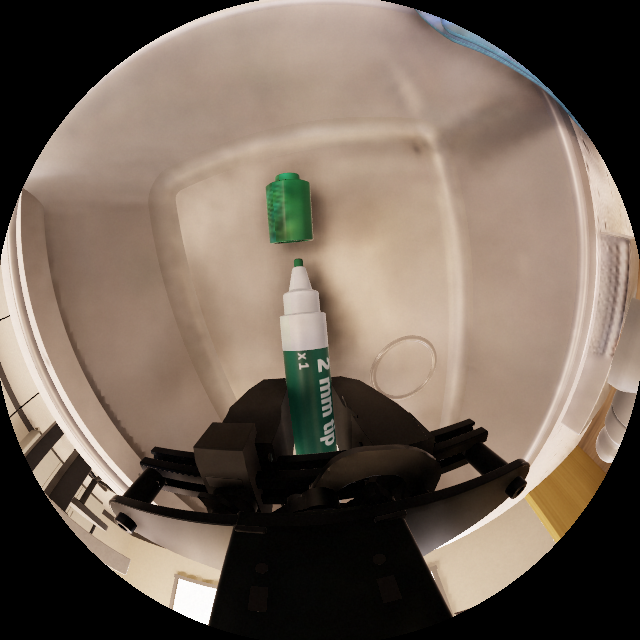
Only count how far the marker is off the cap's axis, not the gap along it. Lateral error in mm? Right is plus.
2 mm
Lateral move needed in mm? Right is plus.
-2 mm
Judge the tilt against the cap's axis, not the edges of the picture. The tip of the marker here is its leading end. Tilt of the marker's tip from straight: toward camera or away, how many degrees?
Away, 19°
